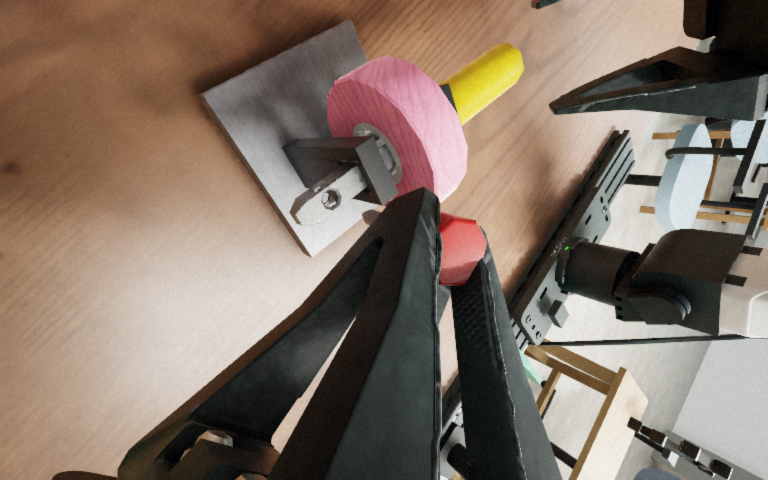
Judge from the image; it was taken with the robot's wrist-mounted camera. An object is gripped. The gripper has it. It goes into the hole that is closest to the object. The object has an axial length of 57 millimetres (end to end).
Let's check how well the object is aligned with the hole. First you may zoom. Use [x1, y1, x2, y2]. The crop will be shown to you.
[290, 160, 400, 270]
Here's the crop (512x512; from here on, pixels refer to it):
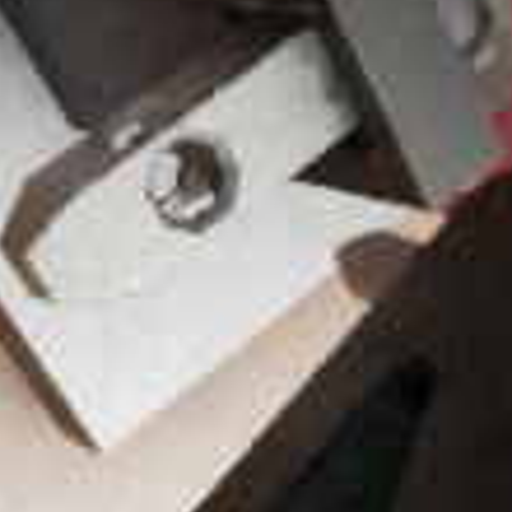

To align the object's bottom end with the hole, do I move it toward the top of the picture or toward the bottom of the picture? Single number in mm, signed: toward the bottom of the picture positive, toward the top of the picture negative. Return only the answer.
-2.6

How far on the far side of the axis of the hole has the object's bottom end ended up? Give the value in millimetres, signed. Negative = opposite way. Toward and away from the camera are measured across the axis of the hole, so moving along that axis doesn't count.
0.8

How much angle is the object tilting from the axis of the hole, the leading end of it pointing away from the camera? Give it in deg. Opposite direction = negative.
12

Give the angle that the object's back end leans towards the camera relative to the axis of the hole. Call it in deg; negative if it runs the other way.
12

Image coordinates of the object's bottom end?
[348, 255]

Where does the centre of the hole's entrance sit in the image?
[193, 181]

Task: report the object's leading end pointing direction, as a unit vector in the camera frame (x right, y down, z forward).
[-0.41, -0.21, 0.89]

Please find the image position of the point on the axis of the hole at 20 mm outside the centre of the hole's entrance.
[312, 211]

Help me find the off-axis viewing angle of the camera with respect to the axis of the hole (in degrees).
29°

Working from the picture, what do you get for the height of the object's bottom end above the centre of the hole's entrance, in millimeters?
25.4 mm

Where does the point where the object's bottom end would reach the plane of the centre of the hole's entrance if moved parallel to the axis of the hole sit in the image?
[194, 211]
